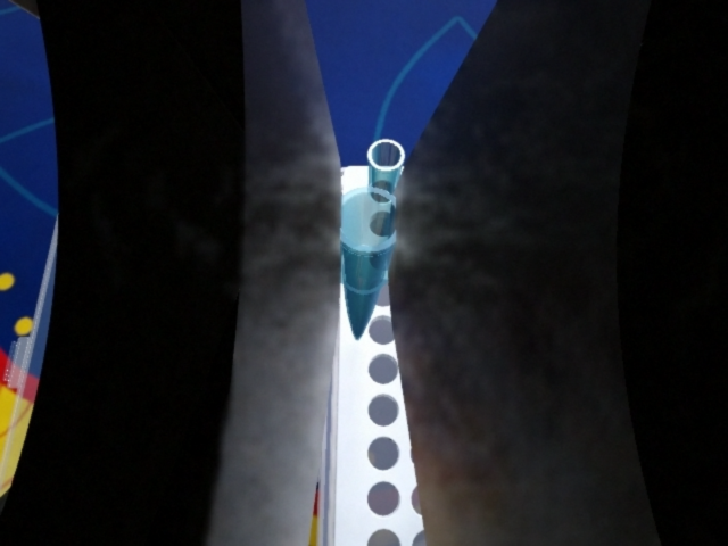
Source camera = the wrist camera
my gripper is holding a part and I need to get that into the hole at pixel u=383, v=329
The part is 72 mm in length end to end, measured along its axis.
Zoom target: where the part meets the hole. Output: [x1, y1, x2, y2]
[300, 260, 430, 390]
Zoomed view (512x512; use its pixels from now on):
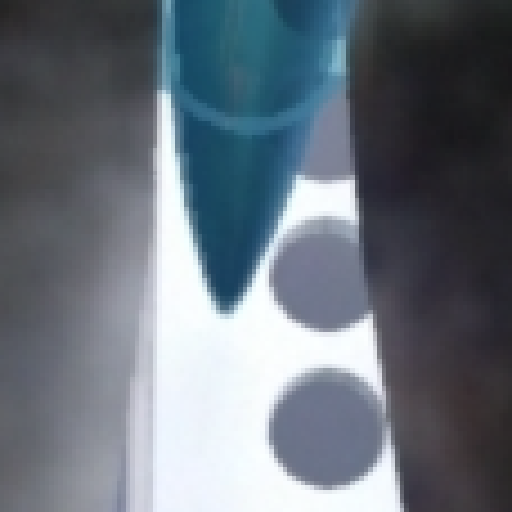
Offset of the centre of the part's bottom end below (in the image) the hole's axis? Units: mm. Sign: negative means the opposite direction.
3
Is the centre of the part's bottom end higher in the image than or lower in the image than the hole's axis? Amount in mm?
lower, 3 mm
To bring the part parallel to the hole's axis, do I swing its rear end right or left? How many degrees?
left, 1 deg
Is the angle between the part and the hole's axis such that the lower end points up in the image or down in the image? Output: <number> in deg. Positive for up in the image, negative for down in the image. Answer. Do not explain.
0
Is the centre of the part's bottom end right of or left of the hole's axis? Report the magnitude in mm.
left, 7 mm
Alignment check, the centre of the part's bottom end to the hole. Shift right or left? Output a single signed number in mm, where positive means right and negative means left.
7
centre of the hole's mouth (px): (326, 274)
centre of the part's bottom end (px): (225, 306)
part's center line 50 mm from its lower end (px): (248, 52)
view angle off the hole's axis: 14 deg
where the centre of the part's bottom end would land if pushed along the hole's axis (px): (225, 314)
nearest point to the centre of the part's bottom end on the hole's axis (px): (328, 264)
